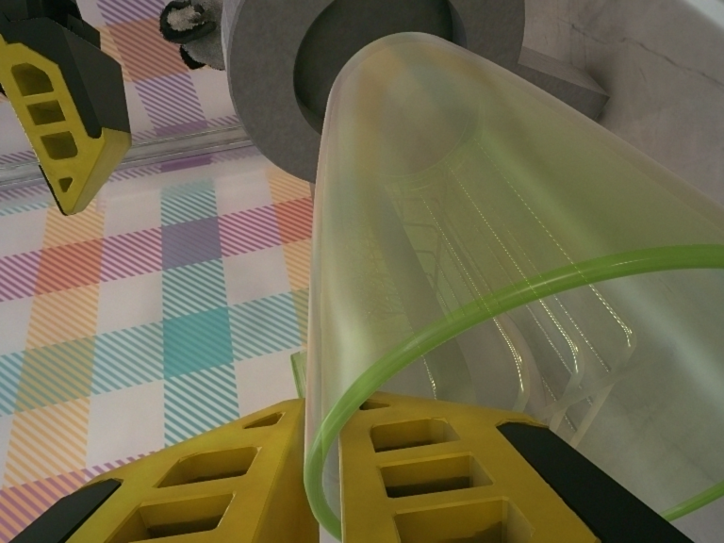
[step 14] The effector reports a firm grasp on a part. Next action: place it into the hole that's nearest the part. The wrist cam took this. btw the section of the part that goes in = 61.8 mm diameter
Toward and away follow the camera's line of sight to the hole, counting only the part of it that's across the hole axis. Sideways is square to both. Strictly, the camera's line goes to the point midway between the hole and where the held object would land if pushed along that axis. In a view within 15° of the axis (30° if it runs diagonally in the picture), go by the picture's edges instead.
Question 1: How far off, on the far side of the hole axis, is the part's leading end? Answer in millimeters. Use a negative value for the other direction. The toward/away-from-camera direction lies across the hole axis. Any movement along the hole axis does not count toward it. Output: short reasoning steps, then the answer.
Leading end at (403, 114), hole at (382, 75)
Gap along the axis ≈ 9.0 mm
Pushed straight in, it lands at (396, 101)
Its miss has a component of 29.4 px further from the camera
Scale that way ≈ 2.24 px/mm
Offset = 29.4 / 2.24 = 13.1 mm
Final answer: 13.1
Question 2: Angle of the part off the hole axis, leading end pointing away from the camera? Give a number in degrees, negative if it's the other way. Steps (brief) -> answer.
If it were straight, the part would be seen about 39° from end-on
It's seen about 25° from end-on
Its tail end leans 39 - 25 = 14° nearer to the camera, so its leading end points further from the camera
Final answer: 14
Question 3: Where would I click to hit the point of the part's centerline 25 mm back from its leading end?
(417, 143)
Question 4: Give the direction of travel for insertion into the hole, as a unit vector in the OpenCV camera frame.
[-0.25, -0.77, 0.59]
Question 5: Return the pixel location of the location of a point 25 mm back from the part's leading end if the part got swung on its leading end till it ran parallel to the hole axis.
(424, 156)
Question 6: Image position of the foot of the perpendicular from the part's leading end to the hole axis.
(389, 89)
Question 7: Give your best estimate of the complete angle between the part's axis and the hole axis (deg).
14
